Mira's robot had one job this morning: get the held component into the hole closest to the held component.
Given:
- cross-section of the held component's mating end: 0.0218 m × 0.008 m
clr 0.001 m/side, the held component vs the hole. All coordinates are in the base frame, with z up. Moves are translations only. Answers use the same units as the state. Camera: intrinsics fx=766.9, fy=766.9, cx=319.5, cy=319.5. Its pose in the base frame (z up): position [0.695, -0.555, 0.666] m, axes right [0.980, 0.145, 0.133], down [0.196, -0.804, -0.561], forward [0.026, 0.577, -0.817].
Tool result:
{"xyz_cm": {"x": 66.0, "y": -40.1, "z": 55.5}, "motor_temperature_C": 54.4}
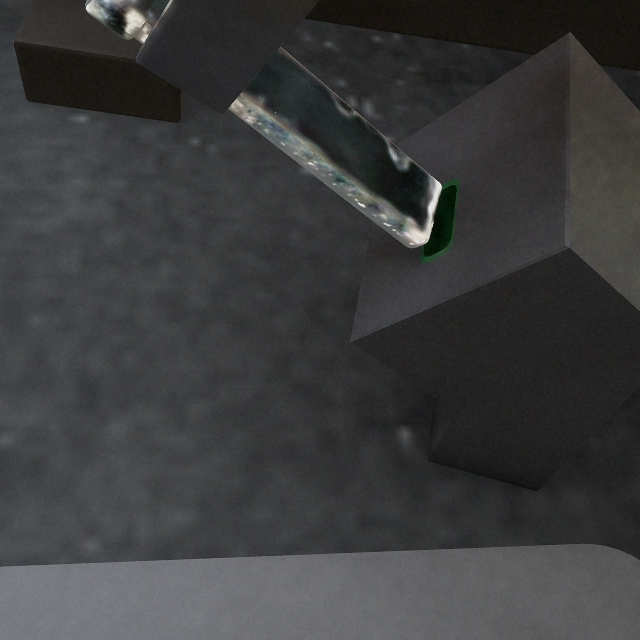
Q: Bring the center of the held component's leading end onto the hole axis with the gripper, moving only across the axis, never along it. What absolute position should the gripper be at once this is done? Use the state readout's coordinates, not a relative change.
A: {"x": 66.1, "y": -40.1, "z": 55.7}
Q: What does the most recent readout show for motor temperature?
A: 54.4 C
